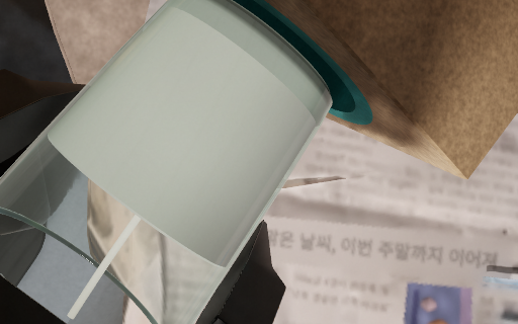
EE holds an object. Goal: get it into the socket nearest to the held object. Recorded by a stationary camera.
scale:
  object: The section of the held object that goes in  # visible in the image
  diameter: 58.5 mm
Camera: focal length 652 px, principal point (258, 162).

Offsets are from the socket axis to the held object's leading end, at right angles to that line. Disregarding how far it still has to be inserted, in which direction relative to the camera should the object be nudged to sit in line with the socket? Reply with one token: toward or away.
away
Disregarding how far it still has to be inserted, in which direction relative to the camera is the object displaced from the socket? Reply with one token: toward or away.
toward
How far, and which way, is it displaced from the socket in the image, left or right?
1 mm left
